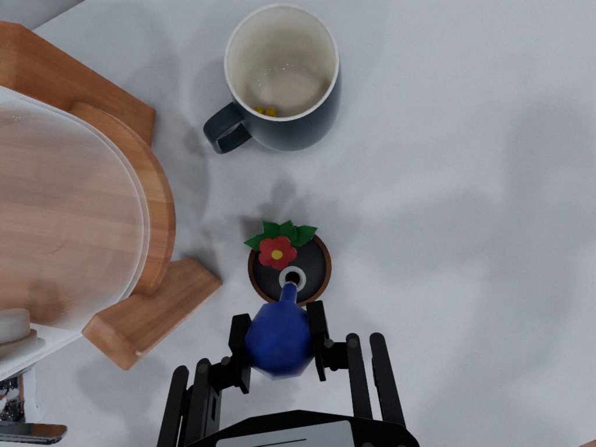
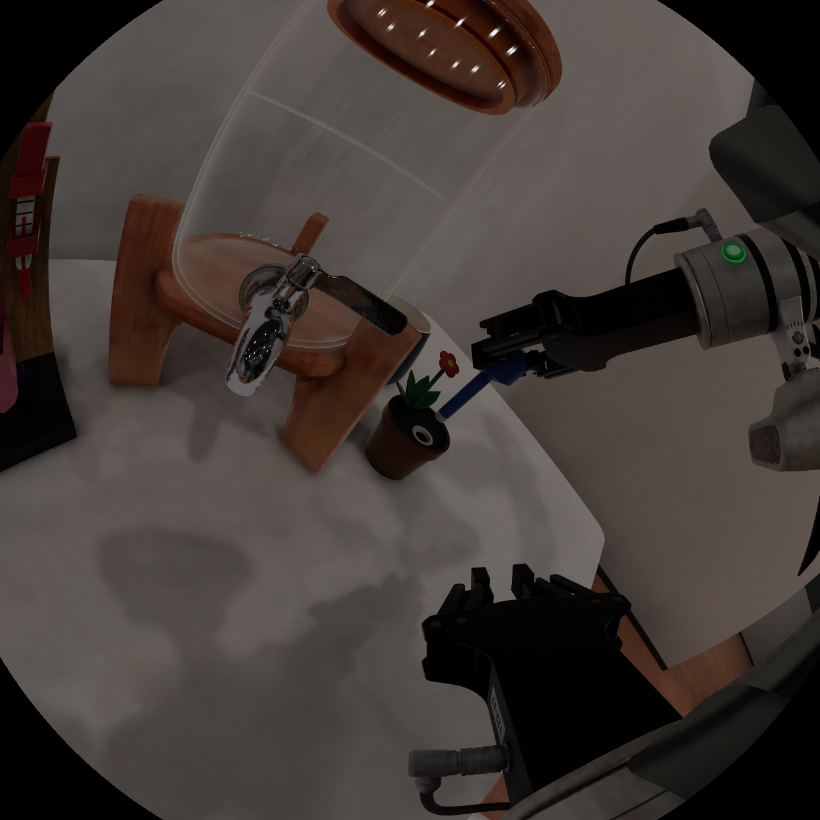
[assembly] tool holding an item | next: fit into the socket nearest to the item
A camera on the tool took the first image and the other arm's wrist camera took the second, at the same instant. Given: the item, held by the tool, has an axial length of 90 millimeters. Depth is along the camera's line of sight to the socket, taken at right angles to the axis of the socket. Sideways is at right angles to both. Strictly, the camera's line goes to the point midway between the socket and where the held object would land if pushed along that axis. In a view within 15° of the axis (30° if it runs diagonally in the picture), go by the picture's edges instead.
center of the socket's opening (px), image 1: (292, 279)
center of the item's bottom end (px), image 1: (290, 286)
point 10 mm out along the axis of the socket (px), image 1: (291, 282)
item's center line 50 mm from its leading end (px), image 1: (284, 316)
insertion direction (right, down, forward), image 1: [0.04, -0.05, 1.00]
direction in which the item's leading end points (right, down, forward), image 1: [0.04, -0.14, 0.99]
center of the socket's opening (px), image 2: (422, 435)
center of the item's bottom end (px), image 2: (438, 418)
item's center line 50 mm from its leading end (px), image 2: (480, 381)
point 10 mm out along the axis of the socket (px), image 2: (429, 428)
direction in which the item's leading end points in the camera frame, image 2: [-0.59, 0.58, 0.56]
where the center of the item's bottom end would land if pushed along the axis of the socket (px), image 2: (422, 435)
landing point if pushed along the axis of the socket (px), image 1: (292, 279)
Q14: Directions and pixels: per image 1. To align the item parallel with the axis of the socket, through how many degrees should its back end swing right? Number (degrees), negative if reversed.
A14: 0
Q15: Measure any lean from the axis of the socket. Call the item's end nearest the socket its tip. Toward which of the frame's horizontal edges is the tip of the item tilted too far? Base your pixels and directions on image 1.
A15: Toward the top edge
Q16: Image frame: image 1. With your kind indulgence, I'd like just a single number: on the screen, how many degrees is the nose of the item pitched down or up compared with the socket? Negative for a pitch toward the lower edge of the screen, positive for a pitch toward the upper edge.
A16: +5°
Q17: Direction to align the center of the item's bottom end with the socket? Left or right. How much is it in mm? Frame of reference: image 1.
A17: right, 0.2 mm
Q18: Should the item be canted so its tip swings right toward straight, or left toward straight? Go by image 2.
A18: Right
